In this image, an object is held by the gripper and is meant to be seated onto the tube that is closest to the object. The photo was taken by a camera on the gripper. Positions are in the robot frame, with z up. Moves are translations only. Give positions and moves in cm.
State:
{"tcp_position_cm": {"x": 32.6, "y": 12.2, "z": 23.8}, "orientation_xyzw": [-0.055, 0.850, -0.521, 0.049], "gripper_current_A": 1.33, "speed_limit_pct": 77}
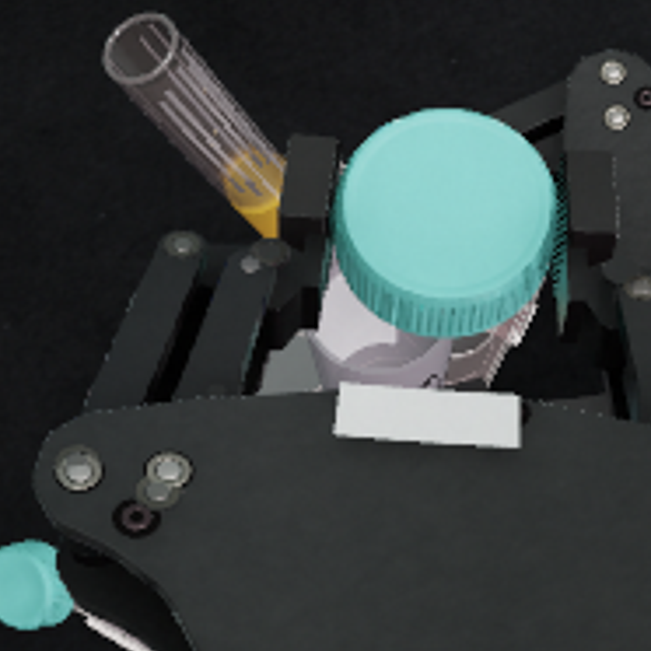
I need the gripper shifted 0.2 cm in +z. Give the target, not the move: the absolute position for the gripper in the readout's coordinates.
{"x": 32.6, "y": 12.2, "z": 24.0}
